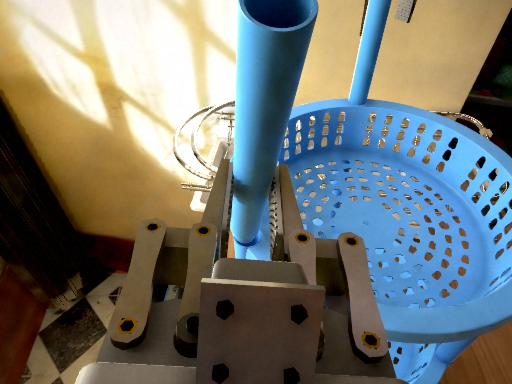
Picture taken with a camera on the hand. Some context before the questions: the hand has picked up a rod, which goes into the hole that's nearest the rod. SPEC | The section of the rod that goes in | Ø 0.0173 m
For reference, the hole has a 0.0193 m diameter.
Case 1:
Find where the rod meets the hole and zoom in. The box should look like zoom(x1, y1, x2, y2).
zoom(200, 180, 300, 280)
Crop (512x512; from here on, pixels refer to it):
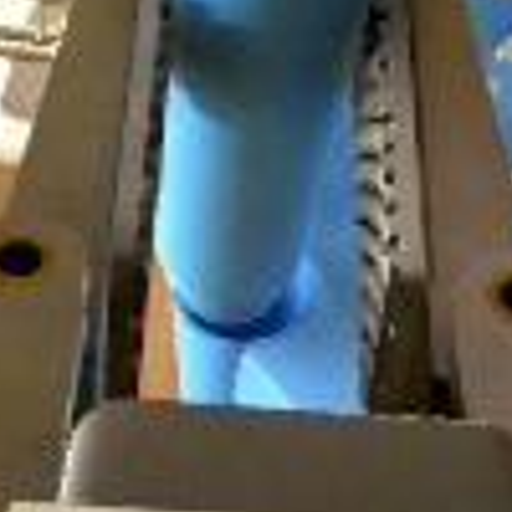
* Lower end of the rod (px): [229, 272]
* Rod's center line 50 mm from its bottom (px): [245, 165]
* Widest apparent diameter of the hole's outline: 122 px
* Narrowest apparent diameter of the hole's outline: 97 px
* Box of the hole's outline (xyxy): [183, 242, 305, 340]
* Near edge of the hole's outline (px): [245, 340]
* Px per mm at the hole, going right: 6.3
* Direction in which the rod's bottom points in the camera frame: [-0.07, 0.39, 0.92]
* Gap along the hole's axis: 5 mm
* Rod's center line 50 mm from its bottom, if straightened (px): [222, 50]
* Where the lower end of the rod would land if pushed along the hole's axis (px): [230, 292]
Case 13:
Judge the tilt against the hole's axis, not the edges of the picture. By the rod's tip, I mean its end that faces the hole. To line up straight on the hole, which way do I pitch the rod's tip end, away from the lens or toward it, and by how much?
Toward the lens, 21.3°
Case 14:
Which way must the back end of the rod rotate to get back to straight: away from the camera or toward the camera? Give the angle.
Away from the camera, 21.3°
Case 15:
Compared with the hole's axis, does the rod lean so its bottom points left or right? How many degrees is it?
Left, 3.0°
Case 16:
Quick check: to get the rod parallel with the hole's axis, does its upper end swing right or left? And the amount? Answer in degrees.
Left, 3.0°
